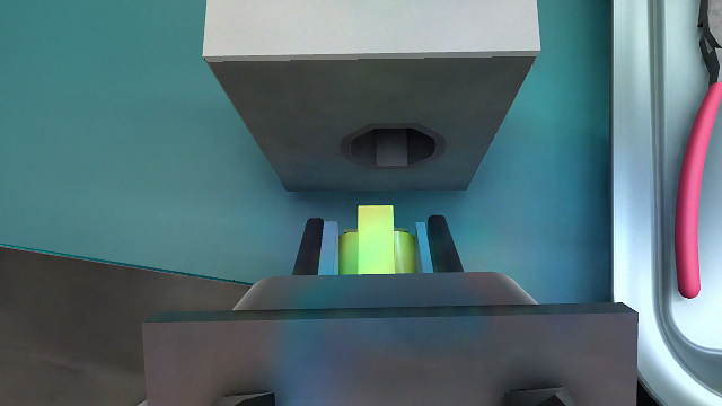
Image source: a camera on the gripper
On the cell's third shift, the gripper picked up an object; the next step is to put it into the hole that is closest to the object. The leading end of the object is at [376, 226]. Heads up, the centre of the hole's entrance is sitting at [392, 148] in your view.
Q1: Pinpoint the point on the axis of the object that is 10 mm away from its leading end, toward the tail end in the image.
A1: [376, 265]
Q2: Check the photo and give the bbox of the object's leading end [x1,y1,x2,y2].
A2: [357, 204, 393, 244]
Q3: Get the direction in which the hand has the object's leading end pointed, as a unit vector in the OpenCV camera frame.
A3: [0.00, -0.91, 0.42]
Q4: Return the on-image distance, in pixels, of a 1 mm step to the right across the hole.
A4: 3.8
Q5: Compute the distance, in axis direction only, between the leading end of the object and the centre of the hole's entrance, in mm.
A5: 22.2 mm
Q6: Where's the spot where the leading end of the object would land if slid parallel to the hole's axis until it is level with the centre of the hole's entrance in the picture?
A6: [375, 140]
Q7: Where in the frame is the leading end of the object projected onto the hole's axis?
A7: [393, 231]
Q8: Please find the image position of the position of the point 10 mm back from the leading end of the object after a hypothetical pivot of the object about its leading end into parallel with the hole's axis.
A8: [376, 266]
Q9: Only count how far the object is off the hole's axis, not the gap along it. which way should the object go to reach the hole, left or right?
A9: right
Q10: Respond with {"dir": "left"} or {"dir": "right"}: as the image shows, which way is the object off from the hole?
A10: {"dir": "left"}
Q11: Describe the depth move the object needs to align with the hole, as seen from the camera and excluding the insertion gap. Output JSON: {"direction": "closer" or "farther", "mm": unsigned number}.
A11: {"direction": "farther", "mm": 6.3}
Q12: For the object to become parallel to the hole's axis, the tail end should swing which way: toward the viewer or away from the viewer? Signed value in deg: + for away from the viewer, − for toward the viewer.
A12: +10.1
